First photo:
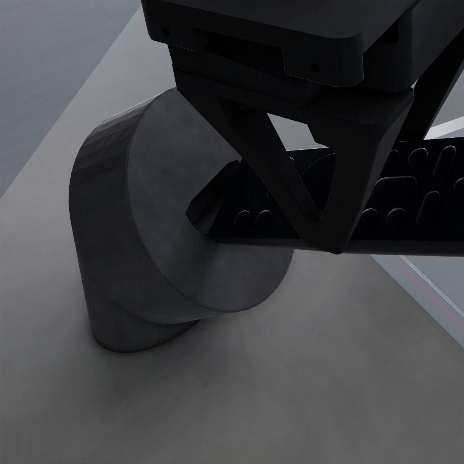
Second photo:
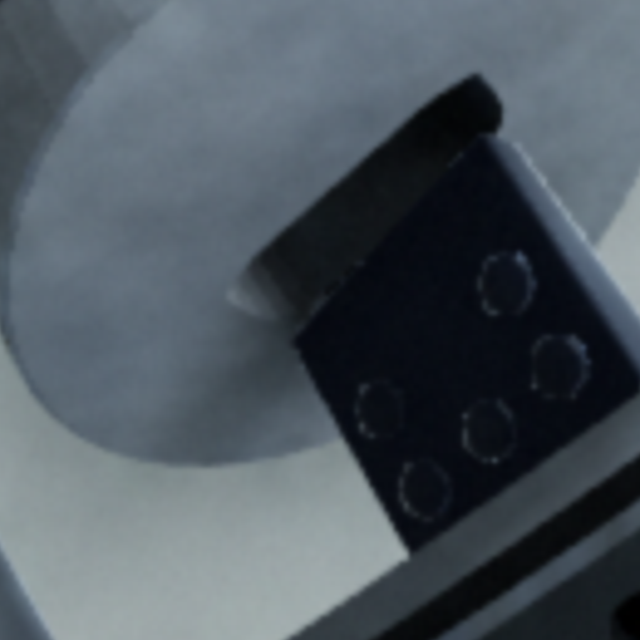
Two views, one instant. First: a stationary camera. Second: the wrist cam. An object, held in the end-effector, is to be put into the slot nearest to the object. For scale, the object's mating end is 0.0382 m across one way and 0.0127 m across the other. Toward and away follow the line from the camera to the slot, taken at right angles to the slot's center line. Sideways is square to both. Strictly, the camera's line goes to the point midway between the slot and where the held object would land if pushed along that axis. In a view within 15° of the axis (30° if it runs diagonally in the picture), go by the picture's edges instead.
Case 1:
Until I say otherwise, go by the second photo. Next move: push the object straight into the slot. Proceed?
No. Tilt the object's tail end 6° right and 10° towards the camera, pivoting on its leading end. Turn it 23° clockwise, as seen from its tail end. Move the object 3.1 mm towards the camera. Then slide it straight in.

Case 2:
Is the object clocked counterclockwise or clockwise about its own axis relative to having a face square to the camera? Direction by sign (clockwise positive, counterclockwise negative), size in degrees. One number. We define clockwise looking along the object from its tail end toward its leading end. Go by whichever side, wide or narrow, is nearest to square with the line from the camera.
-33
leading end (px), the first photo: (232,200)
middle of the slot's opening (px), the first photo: (219,196)
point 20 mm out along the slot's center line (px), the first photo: (255,184)
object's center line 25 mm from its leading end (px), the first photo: (279,199)
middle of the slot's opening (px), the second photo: (370,203)
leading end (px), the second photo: (402,240)
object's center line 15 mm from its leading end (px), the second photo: (465,341)
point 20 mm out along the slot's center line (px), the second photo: (458,316)
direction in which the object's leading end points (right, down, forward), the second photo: [-0.48, -0.73, 0.49]
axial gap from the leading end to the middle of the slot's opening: 4.9 mm
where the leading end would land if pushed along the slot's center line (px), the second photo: (382,214)
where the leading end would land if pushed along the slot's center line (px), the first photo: (223,202)

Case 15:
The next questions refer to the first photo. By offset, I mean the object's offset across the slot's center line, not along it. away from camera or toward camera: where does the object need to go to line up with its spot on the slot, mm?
toward camera, 1.2 mm

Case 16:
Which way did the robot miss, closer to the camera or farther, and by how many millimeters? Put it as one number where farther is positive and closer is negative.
+1.2 mm
